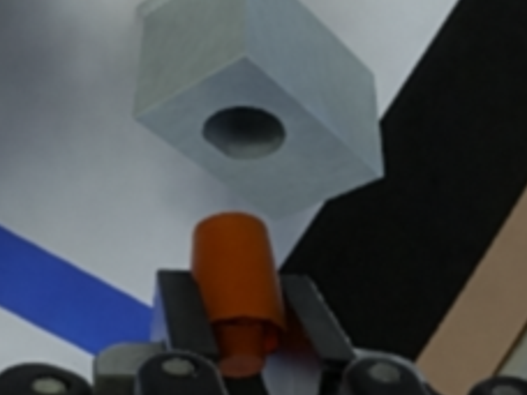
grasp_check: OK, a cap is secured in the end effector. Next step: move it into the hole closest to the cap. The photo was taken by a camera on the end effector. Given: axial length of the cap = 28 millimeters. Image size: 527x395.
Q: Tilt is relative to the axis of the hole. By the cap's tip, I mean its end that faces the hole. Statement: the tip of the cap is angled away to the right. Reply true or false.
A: false

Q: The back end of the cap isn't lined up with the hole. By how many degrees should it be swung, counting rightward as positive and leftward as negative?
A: -6°

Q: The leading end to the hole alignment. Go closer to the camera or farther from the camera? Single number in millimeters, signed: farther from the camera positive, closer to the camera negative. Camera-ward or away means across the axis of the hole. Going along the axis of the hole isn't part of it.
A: 9.6

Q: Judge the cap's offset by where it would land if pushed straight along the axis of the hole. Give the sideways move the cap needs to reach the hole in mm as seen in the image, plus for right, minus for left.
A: +2.2 mm
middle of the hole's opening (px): [243, 133]
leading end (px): [229, 233]
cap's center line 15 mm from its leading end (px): [235, 301]
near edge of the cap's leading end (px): [230, 211]
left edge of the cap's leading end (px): [190, 235]
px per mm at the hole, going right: 4.5
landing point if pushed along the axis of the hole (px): [234, 104]
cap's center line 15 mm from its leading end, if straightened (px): [226, 301]
